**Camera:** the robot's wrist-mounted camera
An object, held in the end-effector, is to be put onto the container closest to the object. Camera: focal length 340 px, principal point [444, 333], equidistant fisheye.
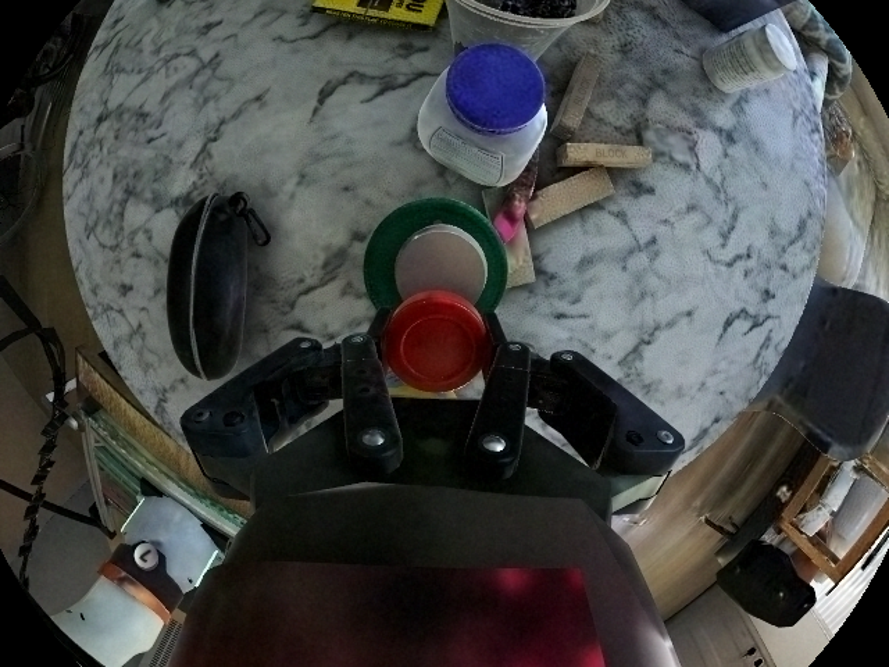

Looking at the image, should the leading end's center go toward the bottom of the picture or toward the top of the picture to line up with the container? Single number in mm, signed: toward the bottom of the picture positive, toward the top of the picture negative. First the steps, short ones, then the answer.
Leading end at [436, 336], container at [440, 276]
Gap along the axis ≈ 2.3 mm
Pushed straight on, it lands at [436, 335]
Its miss has a component of 58.9 px toward the bottom of the picture
Scale that way ≈ 2.18 px/mm
Offset = 58.9 / 2.18 = 27.0 mm
So: -27.0
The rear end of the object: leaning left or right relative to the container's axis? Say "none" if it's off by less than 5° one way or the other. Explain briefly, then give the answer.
Leading end at [436, 336]
10 mm back along its center line: [435, 346]
If it were straight, that would be at [435, 344]
The difference has a component of 0.0 px left
At about 2.36 px/mm, that's 0.0 / 2.36 = 0.0 mm
Its rear end leans asin(0.0 / 10) = 0° that way
So: none
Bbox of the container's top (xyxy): [395, 231, 485, 319]
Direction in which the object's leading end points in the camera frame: [0.00, -0.39, 0.92]
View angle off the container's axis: 9°
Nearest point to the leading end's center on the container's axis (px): [440, 277]
